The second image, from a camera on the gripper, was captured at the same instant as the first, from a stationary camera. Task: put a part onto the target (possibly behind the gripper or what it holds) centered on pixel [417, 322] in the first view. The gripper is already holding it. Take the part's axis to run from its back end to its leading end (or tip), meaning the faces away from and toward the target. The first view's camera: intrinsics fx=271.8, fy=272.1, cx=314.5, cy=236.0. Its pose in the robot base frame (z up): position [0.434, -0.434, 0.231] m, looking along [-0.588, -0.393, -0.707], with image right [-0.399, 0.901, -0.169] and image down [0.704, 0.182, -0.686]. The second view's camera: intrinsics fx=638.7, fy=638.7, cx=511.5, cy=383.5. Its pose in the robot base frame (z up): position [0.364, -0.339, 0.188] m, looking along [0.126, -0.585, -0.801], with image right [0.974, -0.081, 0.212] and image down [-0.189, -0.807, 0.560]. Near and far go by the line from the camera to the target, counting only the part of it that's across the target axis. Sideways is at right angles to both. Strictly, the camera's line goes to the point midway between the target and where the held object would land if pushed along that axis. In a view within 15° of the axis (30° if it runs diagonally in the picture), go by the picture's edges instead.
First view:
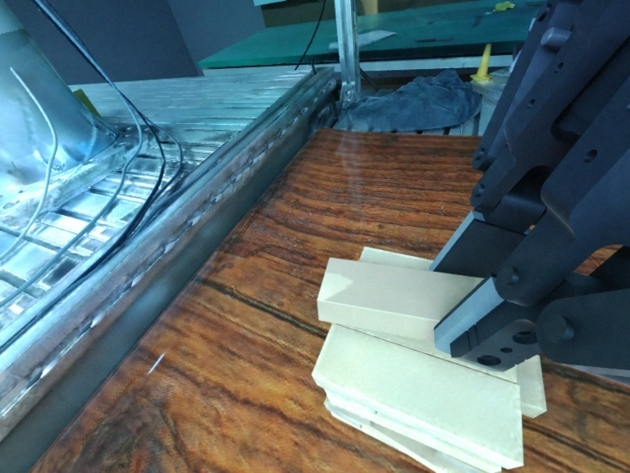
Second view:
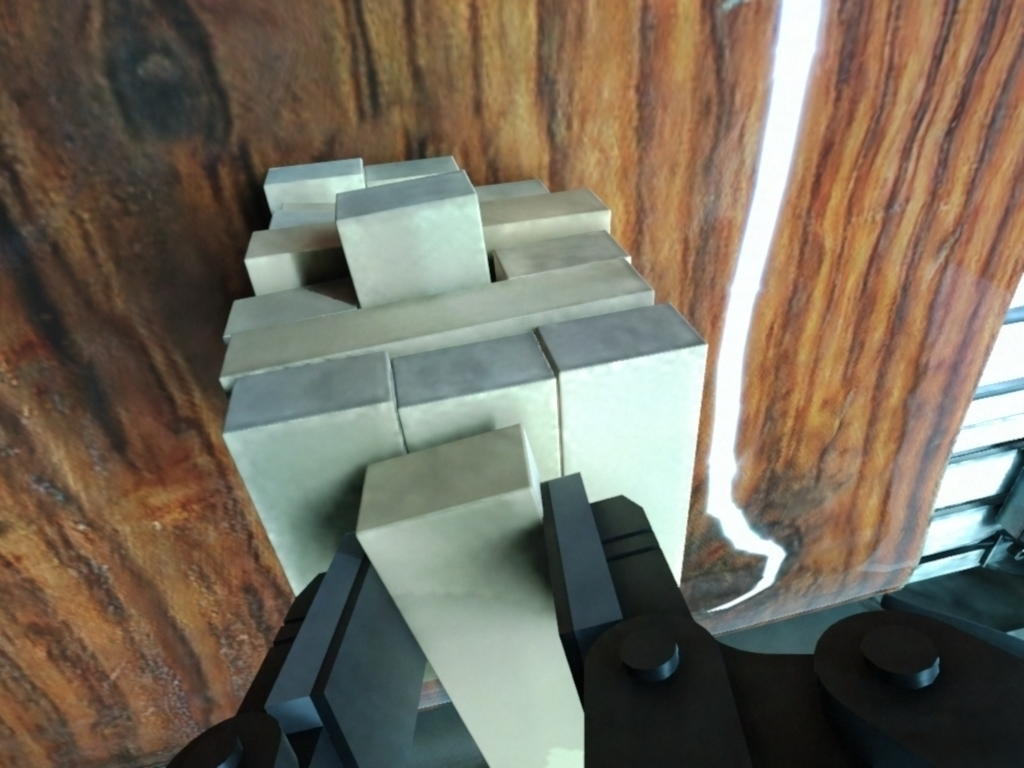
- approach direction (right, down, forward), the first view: [0.17, 0.69, 0.71]
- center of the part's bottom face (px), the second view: (509, 598)
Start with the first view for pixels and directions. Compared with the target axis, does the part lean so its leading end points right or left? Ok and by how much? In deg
left, 4°
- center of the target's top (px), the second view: (500, 553)
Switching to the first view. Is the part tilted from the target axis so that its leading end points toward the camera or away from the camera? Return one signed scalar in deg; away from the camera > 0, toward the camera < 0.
-7
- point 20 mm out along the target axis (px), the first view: (422, 298)
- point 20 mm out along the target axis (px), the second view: (524, 650)
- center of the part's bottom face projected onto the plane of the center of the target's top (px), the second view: (502, 569)
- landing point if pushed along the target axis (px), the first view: (406, 318)
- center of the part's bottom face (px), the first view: (407, 311)
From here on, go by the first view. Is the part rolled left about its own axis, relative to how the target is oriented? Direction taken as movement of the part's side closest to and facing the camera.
no
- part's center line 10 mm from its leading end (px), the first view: (411, 297)
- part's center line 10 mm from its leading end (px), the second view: (513, 646)
